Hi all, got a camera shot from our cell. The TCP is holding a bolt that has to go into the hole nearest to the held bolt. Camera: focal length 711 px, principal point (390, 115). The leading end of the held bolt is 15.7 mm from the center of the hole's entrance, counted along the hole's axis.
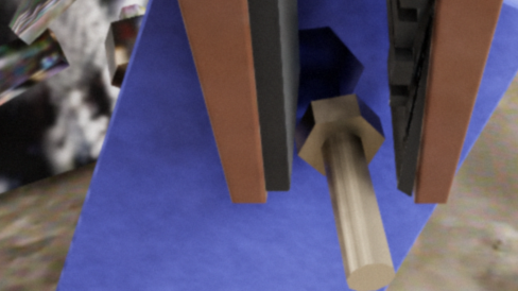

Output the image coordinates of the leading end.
(336, 124)
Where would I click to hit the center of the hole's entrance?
(307, 74)
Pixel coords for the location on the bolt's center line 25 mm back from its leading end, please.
(369, 270)
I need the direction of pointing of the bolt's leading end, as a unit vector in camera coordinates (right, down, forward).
[-0.21, -0.69, 0.70]
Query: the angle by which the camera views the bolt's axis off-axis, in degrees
46°
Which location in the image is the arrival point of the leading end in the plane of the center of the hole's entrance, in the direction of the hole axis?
(330, 73)
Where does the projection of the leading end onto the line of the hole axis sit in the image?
(311, 126)
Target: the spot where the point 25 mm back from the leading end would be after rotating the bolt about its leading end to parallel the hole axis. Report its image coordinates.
(352, 241)
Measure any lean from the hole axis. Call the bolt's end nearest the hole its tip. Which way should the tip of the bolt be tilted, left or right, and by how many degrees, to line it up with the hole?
Right, 4 degrees
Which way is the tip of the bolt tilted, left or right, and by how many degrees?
Left, 4 degrees
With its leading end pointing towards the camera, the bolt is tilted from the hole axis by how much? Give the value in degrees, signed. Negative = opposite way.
13
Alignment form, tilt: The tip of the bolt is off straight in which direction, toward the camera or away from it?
The tip is off straight by 13° toward the camera.
